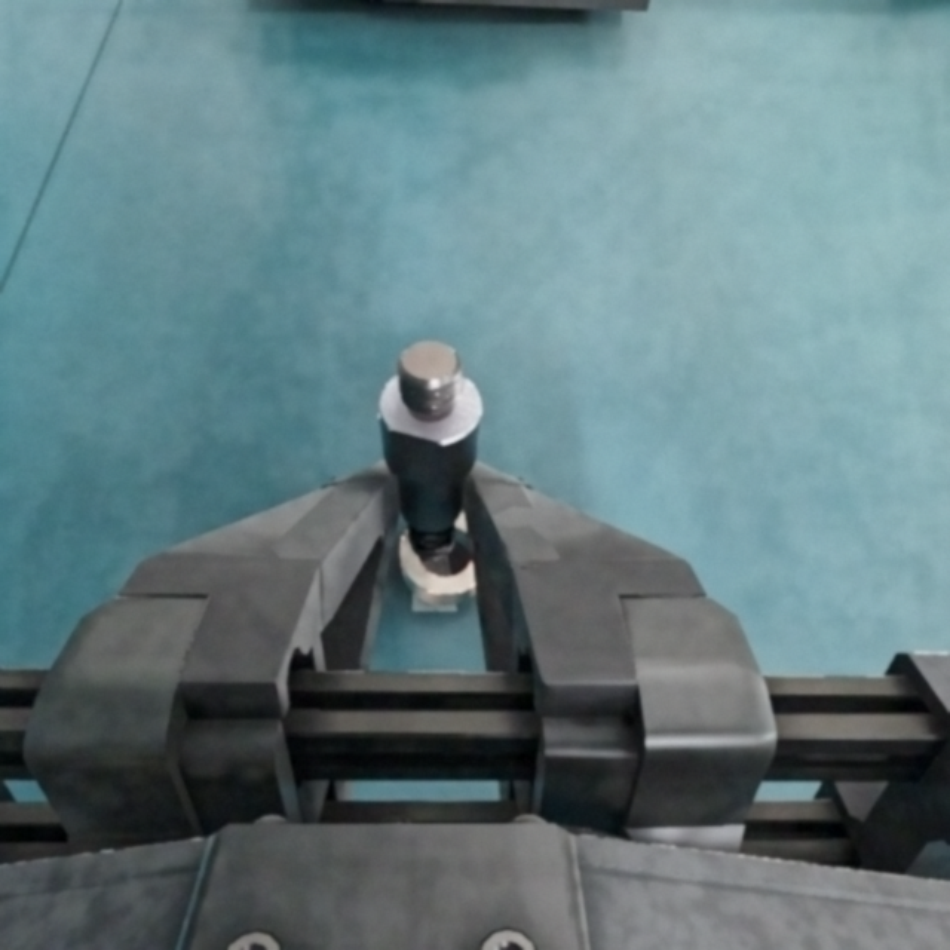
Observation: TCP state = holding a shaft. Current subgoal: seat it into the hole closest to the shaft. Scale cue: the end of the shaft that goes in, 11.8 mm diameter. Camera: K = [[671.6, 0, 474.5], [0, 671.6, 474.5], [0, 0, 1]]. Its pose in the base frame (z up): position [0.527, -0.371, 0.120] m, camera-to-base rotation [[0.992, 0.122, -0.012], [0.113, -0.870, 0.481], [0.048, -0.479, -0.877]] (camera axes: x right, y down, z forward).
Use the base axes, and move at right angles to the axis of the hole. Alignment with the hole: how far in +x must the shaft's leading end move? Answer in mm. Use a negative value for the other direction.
3

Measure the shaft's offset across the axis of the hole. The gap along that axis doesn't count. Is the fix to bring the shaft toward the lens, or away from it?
Away from the lens, 2 mm.

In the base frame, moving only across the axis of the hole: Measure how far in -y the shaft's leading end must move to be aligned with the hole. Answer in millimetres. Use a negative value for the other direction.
-3

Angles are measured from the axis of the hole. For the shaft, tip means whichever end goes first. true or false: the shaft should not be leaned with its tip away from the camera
false

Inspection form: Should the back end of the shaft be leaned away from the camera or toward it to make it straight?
The back end should be leaned 6° toward the camera.

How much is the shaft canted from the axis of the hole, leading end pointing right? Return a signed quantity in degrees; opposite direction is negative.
0

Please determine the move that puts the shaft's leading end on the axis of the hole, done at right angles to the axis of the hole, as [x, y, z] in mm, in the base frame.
[3.3, 2.7, 0.0]

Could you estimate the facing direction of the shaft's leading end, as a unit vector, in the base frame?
[0.01, -0.11, -0.99]

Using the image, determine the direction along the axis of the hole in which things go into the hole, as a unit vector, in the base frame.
[0.00, 0.00, -1.00]

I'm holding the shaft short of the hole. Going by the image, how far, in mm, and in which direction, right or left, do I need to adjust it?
4 mm, right
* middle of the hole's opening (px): (445, 550)
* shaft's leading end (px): (432, 543)
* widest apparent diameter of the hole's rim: 56 px
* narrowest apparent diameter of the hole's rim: 52 px
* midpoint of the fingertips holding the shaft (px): (432, 476)
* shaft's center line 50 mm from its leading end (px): (430, 420)
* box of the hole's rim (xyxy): [417, 525, 473, 577]
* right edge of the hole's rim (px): (473, 550)
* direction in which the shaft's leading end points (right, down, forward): [-0.05, 0.57, 0.82]
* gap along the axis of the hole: 10 mm
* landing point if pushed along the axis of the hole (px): (432, 558)
